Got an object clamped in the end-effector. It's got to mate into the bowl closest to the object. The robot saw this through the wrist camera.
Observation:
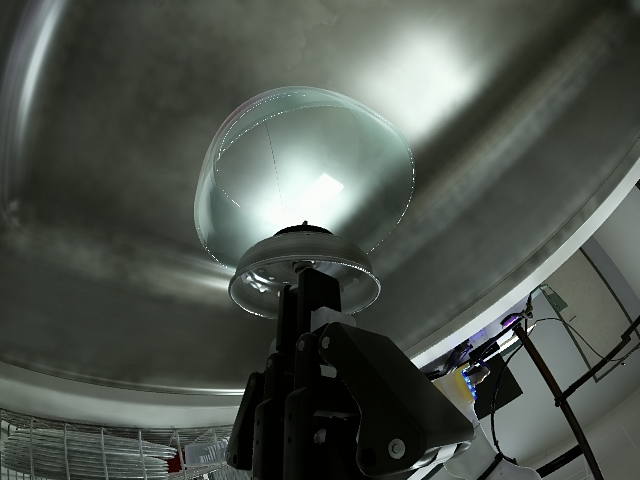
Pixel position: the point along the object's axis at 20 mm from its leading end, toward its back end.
(303, 251)
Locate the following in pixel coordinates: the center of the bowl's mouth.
(313, 213)
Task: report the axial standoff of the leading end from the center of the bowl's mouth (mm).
8
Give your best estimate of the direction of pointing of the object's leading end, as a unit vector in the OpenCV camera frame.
[-0.04, -0.82, 0.57]
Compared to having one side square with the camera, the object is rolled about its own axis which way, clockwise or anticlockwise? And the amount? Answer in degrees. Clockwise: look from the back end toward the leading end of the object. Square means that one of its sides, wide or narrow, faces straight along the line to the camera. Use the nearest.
26° clockwise
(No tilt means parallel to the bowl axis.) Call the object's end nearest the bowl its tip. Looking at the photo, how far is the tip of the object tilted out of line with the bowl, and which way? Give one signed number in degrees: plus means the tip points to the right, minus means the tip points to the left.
16°
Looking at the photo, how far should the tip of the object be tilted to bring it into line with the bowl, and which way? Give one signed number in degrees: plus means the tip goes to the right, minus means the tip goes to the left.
-16°
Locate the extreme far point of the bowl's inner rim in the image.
(335, 270)
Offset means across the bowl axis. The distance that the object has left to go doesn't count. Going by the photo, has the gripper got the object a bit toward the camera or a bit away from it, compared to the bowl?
A bit toward the camera, 3 mm.
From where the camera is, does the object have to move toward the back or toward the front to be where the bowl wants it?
back
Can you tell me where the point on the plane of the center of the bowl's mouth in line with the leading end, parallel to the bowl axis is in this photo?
(300, 215)
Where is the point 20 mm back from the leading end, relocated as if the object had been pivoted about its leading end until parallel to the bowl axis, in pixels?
(312, 247)
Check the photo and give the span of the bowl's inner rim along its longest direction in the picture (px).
222
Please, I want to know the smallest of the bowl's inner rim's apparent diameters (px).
163
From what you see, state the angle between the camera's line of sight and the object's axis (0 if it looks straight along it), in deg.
52
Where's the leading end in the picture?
(303, 224)
